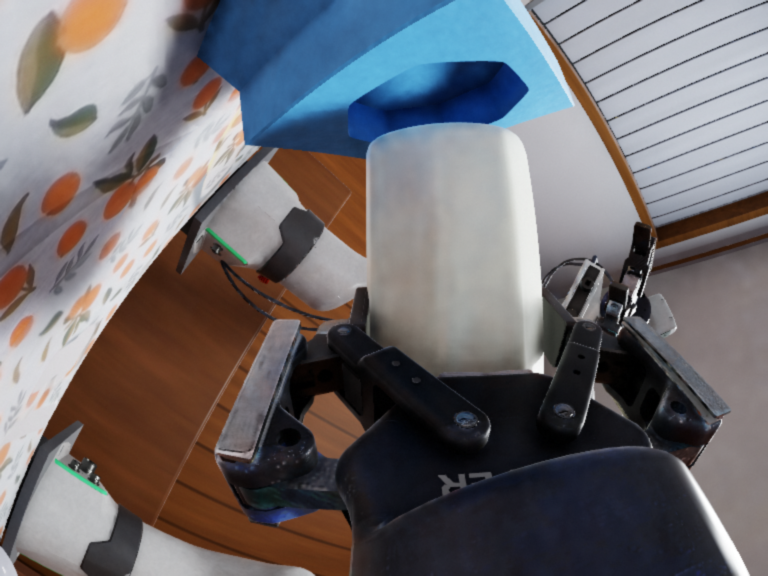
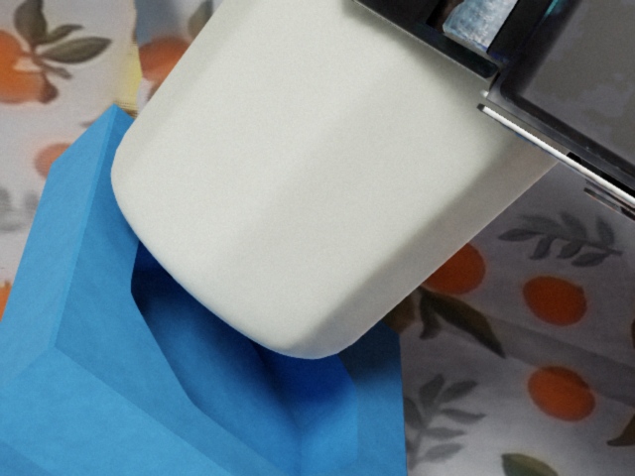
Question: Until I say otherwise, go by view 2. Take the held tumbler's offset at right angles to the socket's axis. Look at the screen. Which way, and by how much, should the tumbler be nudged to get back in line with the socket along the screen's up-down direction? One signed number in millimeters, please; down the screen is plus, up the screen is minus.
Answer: +19.0 mm
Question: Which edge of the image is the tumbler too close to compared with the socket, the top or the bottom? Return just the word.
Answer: top
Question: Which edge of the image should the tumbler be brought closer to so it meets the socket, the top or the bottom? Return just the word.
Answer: bottom
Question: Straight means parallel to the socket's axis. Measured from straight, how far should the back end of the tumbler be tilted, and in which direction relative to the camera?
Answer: 10°, toward the camera
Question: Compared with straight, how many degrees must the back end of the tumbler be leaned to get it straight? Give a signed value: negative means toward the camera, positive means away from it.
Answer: -10°
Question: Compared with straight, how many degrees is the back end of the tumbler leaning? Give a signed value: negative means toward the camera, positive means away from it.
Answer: +10°
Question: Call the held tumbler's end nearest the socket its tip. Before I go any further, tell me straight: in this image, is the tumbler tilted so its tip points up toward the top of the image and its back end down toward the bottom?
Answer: No
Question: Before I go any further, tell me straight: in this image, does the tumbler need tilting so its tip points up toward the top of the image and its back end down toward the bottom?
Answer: Yes
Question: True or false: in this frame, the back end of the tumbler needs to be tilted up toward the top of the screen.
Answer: False
